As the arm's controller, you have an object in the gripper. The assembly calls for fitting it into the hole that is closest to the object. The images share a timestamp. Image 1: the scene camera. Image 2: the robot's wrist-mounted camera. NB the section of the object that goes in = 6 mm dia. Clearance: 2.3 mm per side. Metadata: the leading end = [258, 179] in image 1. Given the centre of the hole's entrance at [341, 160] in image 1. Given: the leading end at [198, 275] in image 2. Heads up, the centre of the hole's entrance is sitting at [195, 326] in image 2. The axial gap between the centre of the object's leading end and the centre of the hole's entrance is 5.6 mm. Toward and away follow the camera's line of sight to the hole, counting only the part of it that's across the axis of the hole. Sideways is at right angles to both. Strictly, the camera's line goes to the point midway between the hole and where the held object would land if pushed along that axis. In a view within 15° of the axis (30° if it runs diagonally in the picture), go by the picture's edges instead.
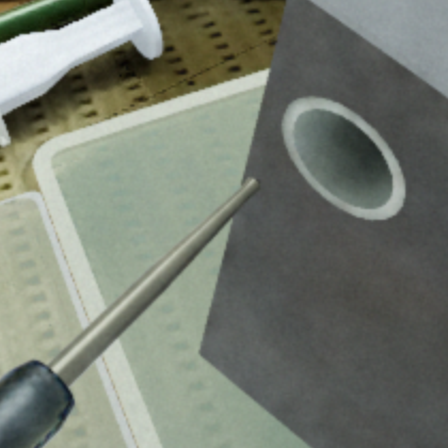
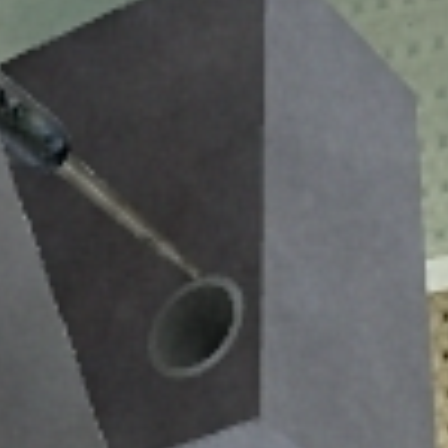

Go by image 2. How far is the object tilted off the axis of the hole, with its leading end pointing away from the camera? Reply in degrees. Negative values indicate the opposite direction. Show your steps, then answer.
Leading end at [198, 275]
30 mm back along its center line: [21, 125]
If it were straight, that would be at [22, 128]
The difference has a component of 2.6 px away from the camera
At about 5.72 px/mm, that's 2.6 / 5.72 = 0.5 mm
Its back end leans asin(0.5 / 30) = 1° that way, so its leading end points toward the camera
Final answer: -1
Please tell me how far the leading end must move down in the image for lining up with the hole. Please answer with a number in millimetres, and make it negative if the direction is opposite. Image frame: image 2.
4.4
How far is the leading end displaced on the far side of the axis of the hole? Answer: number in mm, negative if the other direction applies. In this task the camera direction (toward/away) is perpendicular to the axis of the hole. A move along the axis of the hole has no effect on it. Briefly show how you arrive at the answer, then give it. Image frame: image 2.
Image 2: leading end at [198, 275], hole at [195, 326]
Image 1: leading end at [258, 179], hole at [341, 160]
Let g be the gap along the axis, d the offset away from image 2's camera, and s the offset downward in image 2
s ≈ -4.4 mm
In image 2 it looks 3.1 mm out along the axis: 0.75 g + 0.67 d + 0.01 s = 3.1
In image 1 it looks -3.8 mm across the axis (down is positive): 0.82 d + 0.57 s = -3.8
Solving: g = 5.6 mm, d = -1.6 mm
Final answer: -1.6
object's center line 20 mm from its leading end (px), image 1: [94, 339]
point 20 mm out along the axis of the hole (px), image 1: [186, 315]
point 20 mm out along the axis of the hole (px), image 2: [83, 235]
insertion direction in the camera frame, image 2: [0.56, 0.57, 0.60]
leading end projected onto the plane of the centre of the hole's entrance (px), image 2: [228, 300]
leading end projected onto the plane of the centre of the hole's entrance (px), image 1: [298, 141]
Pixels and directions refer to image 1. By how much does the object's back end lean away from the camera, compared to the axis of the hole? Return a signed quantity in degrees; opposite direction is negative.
1
